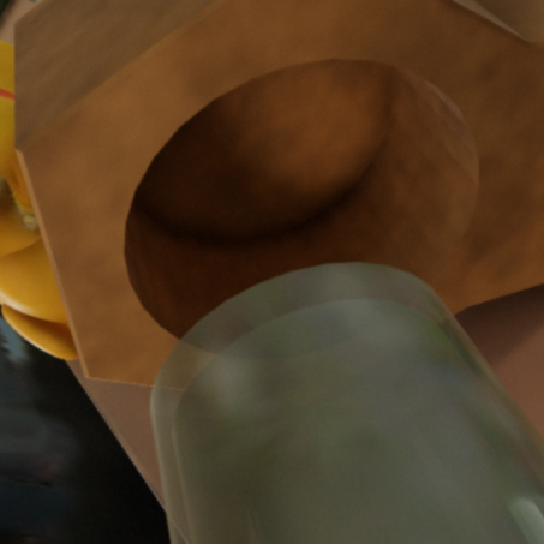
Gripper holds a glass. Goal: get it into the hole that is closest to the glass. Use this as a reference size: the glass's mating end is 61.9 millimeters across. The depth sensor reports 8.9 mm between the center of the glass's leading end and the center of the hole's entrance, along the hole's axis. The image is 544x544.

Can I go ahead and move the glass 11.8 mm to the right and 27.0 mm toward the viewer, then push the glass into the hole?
Yes. It's already straight, so go ahead.
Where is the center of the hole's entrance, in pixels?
(310, 232)
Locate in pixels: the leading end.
(306, 382)
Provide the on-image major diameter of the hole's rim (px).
372 px
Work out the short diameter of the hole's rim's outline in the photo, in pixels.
275 px
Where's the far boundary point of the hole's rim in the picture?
(352, 338)
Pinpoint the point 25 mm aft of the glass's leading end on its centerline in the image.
(354, 497)
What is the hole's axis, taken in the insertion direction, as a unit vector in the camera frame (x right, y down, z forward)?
[-0.27, -0.63, 0.73]
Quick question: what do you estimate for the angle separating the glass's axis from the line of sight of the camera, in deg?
54°
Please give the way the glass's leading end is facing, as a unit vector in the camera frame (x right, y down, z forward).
[-0.28, -0.63, 0.72]
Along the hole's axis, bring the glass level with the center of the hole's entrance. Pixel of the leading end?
(292, 348)
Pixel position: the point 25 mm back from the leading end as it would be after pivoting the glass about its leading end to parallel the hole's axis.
(352, 496)
